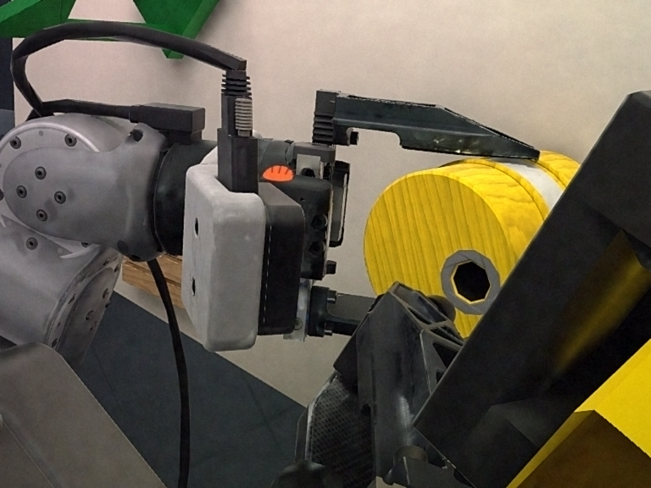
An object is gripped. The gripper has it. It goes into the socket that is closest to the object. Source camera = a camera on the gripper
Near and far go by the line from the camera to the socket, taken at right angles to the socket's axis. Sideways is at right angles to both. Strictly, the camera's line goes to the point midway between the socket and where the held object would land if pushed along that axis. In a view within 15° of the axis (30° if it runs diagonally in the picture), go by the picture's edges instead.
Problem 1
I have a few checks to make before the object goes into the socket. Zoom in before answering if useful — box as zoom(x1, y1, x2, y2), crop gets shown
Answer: zoom(380, 210, 560, 390)
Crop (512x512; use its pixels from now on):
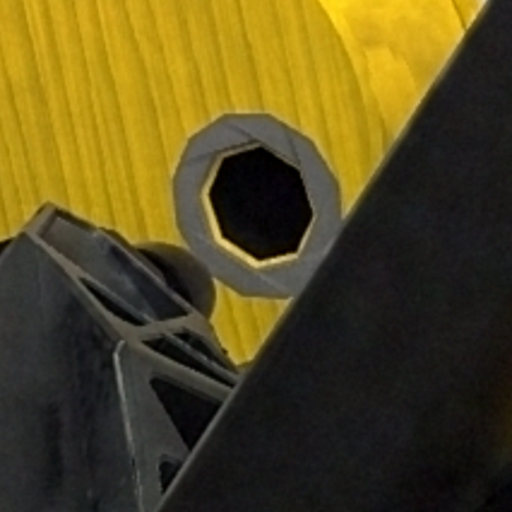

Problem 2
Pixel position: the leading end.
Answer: (175, 289)

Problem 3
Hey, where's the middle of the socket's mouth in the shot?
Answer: (255, 206)

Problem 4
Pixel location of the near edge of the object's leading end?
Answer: (215, 271)

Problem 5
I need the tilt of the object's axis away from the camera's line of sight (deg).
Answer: 31.3°

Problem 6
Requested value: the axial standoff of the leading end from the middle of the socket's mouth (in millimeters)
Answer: 29.8 mm

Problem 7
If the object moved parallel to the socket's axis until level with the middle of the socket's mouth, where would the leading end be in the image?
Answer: (311, 222)

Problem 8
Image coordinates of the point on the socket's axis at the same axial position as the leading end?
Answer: (116, 270)

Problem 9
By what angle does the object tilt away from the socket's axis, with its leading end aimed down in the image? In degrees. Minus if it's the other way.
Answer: 0.5

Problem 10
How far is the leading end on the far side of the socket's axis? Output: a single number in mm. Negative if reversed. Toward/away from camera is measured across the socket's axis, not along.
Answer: -5.7

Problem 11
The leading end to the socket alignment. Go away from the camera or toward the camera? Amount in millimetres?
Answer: Away, 5.7 mm

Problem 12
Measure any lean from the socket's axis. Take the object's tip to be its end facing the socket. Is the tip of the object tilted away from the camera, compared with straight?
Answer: Yes

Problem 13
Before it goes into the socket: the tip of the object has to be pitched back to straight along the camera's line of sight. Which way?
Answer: Toward the lens
